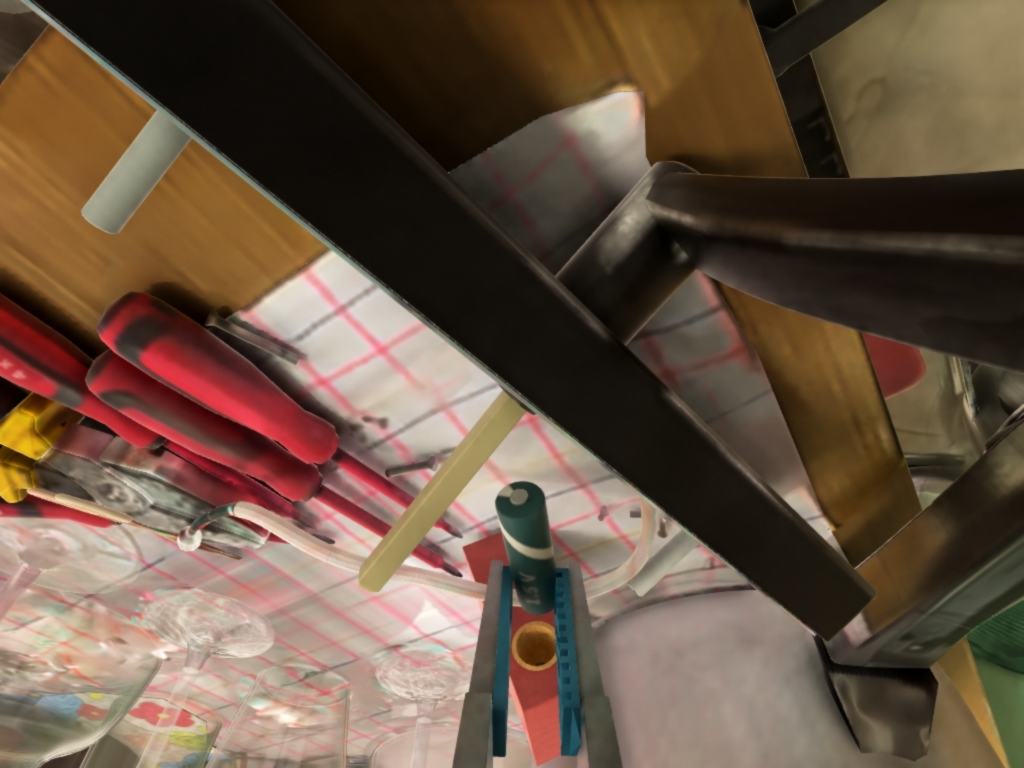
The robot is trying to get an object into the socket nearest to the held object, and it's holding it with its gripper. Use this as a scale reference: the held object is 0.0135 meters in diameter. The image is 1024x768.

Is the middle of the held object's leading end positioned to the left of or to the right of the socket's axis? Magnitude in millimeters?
right, 3.8 mm
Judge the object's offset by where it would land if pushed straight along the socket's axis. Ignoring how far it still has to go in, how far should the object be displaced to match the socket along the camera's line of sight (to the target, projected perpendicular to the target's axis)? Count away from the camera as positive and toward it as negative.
+2.9 mm
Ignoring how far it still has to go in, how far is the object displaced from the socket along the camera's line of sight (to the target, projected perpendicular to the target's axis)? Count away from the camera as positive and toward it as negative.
-2.9 mm
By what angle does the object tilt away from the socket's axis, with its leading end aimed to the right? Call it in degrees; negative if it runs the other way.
1
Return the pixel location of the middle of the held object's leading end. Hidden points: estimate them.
[539, 595]
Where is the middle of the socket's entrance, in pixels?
[536, 645]
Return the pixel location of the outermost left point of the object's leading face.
[518, 600]
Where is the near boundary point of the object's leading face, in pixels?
[543, 615]
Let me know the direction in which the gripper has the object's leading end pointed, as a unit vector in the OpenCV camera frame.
[0.14, 0.79, 0.60]
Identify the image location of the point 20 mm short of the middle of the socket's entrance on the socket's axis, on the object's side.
[530, 615]
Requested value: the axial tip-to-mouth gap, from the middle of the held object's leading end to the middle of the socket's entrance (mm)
35.6 mm
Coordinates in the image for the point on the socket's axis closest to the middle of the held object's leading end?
[526, 589]
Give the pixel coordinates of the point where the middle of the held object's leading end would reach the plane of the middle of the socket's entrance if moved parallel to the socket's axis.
[548, 651]
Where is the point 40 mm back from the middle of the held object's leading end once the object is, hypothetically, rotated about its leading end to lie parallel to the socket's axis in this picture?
[525, 514]
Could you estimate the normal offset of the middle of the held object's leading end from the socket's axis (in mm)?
4.8 mm
